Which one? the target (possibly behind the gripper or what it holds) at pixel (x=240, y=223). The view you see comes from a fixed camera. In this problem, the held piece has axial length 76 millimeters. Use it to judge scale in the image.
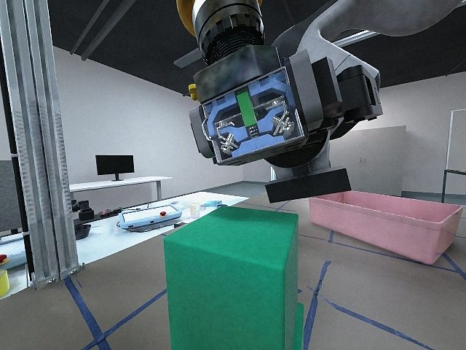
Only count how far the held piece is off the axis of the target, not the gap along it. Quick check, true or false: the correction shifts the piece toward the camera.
False
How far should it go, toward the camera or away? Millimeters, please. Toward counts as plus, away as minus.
-3.0 mm
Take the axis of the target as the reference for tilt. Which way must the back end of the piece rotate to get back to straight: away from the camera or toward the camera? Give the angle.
Toward the camera, 6°
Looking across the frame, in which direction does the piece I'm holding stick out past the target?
To the right.
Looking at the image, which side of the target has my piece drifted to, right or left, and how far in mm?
Right, 10.7 mm
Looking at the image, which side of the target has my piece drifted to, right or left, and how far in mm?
Right, 10.7 mm
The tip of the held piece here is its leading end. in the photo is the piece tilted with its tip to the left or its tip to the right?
right
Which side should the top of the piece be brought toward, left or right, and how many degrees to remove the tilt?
Right, 14°
